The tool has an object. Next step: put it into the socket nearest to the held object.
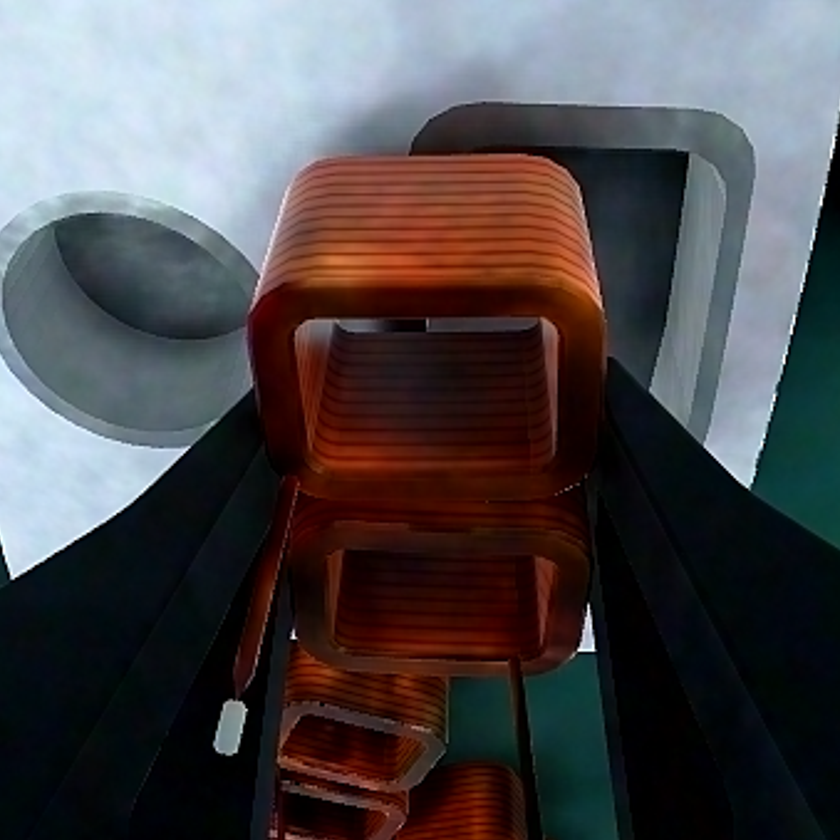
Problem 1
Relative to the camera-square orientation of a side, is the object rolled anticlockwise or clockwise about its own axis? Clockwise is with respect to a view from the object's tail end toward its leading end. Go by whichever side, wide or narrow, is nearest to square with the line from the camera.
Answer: anticlockwise
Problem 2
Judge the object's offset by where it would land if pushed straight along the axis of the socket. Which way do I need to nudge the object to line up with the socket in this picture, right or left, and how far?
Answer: Right, 14 mm
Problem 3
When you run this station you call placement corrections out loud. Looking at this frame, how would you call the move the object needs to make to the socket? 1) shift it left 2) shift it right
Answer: 2
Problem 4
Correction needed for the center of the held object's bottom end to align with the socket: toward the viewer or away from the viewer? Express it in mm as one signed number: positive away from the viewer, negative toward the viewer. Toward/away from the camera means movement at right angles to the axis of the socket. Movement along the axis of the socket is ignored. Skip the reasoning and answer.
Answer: +4
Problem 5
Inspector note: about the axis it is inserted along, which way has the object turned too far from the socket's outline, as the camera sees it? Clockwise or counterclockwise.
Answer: counterclockwise
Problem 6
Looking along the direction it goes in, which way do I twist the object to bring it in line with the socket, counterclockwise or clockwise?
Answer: Twist it 3° clockwise.
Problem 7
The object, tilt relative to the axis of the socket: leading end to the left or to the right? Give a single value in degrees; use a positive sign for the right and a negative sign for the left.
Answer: 0
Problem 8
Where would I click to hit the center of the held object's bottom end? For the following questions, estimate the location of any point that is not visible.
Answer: (439, 368)
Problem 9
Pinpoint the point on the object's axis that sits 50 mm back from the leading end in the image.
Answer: (428, 766)
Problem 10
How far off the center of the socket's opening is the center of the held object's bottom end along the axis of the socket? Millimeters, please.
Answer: 6 mm
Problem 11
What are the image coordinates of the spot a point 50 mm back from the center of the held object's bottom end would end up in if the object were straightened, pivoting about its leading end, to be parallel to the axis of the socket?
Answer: (426, 767)
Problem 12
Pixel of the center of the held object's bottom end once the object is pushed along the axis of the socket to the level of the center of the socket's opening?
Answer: (441, 337)
